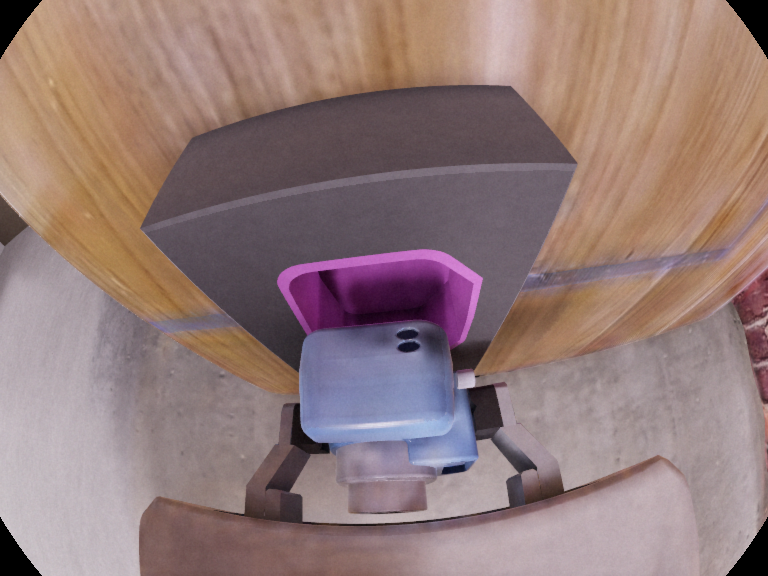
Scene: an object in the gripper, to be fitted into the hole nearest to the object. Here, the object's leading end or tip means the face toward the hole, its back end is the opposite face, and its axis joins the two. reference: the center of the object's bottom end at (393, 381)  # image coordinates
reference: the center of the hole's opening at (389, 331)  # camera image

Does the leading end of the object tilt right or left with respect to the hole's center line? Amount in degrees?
1° right
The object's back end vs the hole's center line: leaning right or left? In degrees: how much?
1° left
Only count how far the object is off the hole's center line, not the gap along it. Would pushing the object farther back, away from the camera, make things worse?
Yes
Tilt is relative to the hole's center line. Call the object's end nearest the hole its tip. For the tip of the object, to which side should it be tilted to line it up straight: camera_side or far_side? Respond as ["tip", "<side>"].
["tip", "camera_side"]
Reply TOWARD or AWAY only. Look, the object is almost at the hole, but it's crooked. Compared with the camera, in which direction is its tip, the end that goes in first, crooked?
AWAY
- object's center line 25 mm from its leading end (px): (396, 442)
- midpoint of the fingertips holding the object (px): (394, 399)
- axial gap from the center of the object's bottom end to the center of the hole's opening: 15 mm
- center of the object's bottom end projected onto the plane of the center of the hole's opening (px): (390, 346)
